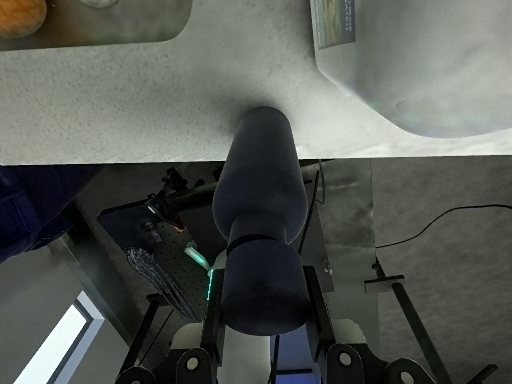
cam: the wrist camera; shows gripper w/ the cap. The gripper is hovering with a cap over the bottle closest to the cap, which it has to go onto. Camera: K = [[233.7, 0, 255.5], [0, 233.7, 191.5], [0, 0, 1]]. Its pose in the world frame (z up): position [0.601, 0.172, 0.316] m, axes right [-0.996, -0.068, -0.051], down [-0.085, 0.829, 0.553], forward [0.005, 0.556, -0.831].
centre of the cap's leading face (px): [263, 265]
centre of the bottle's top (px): [256, 256]
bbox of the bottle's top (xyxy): [226, 234, 287, 275]
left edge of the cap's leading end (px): [225, 265]
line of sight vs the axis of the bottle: 49°
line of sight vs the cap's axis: 51°
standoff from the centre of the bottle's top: 0.92 cm
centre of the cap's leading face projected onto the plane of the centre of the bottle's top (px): [264, 252]
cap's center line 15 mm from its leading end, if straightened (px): [262, 290]
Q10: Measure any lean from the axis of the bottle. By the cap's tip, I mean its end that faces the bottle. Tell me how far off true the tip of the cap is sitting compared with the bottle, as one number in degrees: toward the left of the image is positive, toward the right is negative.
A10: 3°
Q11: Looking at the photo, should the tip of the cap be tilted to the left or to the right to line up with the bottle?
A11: To the right.
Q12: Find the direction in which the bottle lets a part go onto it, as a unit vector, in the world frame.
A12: [0.00, 0.00, -1.00]
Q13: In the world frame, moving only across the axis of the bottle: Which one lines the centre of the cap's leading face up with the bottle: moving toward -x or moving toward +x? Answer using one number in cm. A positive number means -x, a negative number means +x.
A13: -0.40
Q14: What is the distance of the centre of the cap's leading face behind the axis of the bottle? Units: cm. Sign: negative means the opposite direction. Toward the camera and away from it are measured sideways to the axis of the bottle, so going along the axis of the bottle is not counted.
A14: -0.34
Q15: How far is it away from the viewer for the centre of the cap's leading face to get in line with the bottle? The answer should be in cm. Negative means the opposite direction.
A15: 0.34
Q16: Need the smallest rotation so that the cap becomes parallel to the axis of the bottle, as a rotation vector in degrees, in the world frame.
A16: [0, 3, 0]
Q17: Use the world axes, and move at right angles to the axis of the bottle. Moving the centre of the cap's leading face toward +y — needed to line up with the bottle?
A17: yes
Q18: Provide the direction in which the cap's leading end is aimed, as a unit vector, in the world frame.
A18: [0.06, 0.00, -1.00]
